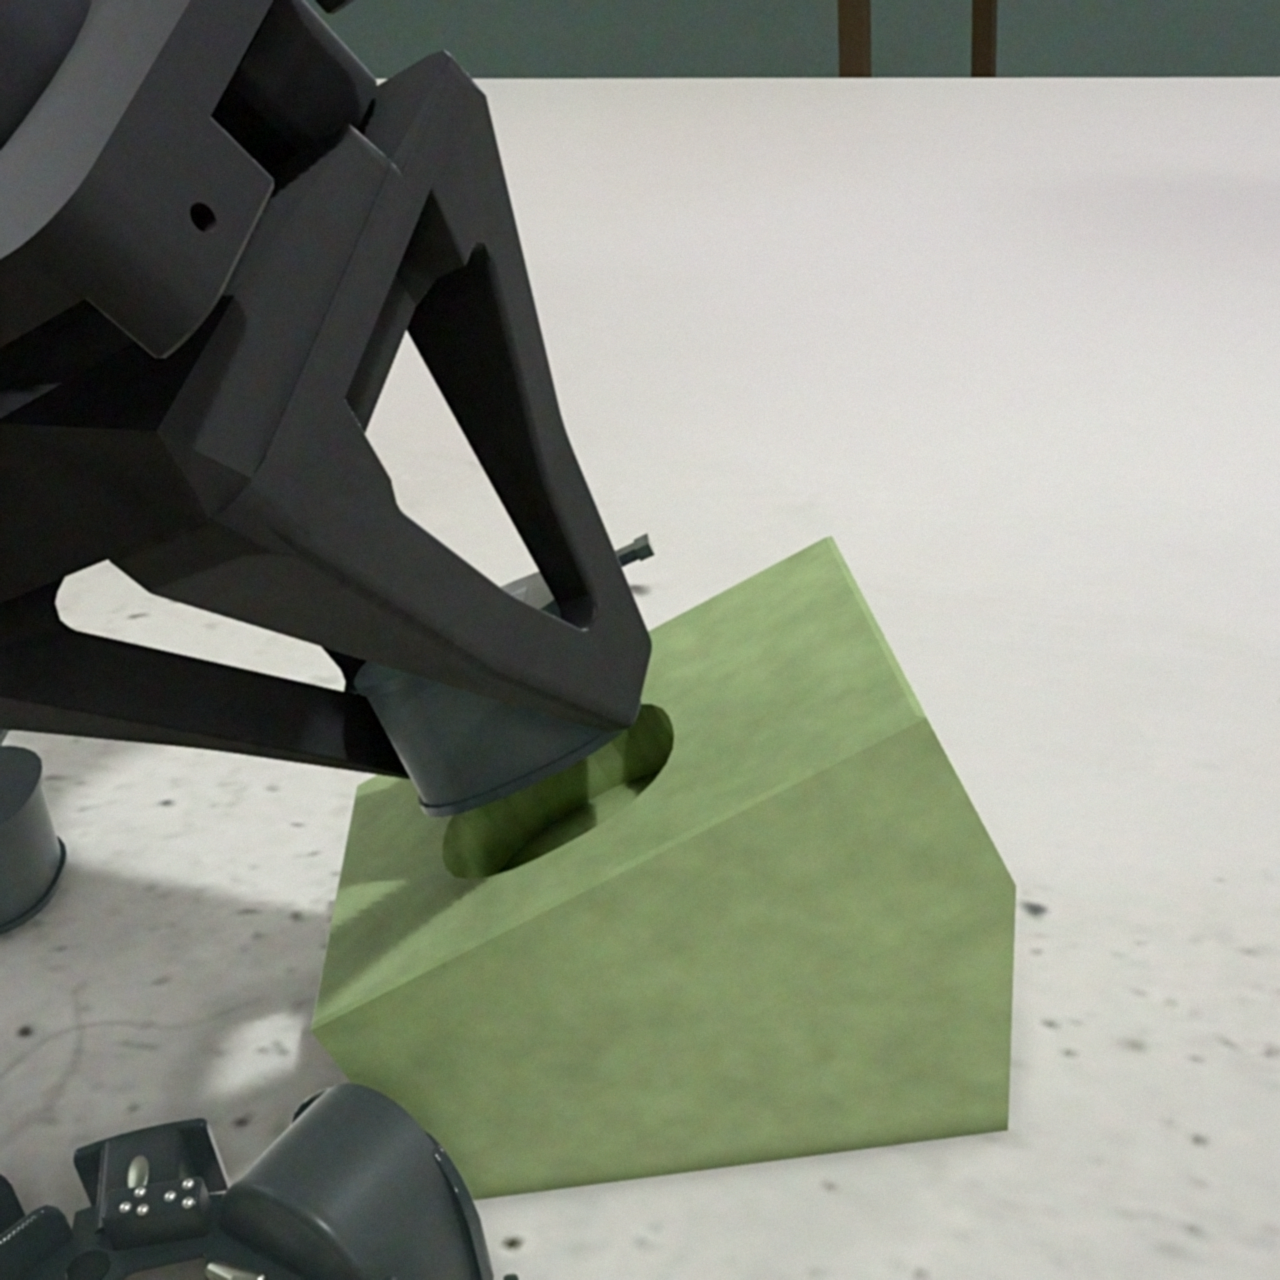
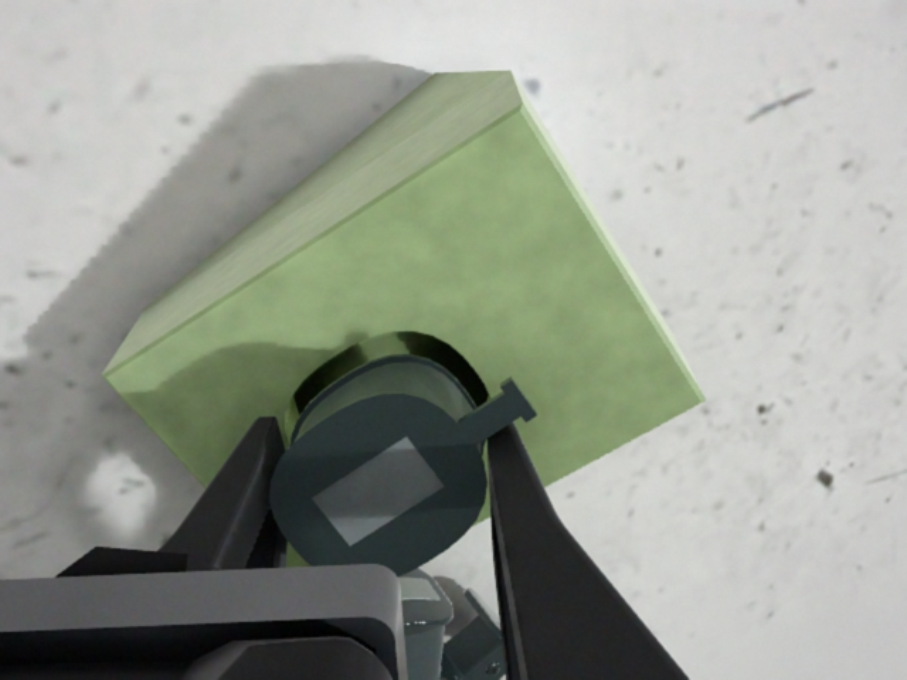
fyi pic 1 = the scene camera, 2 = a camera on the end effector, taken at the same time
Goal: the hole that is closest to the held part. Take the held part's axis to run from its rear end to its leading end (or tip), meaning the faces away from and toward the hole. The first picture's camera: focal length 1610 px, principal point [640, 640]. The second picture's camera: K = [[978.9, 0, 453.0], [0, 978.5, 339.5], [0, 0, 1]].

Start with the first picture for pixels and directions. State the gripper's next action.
Tilt the held part's rear end 6° left and 7° toward the camera, pivoting on its leading end. Then push it straight in.
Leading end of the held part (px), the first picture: [532, 752]
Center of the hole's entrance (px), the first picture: [556, 787]
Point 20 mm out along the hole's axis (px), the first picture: [482, 675]
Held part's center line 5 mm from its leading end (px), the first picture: [516, 721]
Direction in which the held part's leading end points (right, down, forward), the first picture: [0.43, 0.87, 0.25]
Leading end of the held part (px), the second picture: [387, 441]
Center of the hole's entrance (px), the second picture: [389, 421]
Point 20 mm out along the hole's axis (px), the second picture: [383, 484]
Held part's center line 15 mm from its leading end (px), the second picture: [380, 477]
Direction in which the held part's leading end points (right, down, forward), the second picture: [0.01, -0.28, 0.96]
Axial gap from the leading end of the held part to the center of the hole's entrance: 6.6 mm
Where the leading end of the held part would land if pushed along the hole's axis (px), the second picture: [389, 422]
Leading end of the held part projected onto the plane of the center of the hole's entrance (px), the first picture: [556, 788]
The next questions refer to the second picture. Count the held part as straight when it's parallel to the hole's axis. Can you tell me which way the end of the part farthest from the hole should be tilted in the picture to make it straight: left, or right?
Right
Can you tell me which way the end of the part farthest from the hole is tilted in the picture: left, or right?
Left
